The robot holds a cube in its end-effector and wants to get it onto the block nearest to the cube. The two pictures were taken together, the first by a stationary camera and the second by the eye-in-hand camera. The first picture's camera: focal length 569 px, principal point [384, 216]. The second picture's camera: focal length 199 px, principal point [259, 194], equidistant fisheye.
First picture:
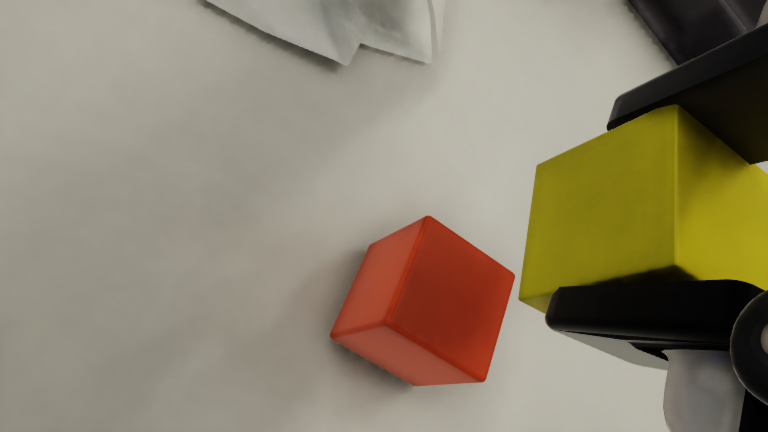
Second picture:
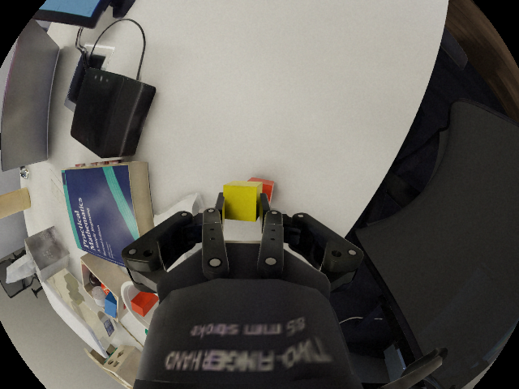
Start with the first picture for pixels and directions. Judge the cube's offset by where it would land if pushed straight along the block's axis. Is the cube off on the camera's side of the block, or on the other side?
the other side
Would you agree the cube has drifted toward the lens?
No
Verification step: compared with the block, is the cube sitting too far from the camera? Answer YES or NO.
YES
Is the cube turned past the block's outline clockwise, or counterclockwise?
counterclockwise
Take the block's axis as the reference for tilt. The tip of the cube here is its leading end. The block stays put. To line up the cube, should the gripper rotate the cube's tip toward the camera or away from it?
Rotate the tip 1.8° away from the camera.
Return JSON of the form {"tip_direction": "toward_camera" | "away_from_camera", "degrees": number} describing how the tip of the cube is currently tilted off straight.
{"tip_direction": "toward_camera", "degrees": 1.8}
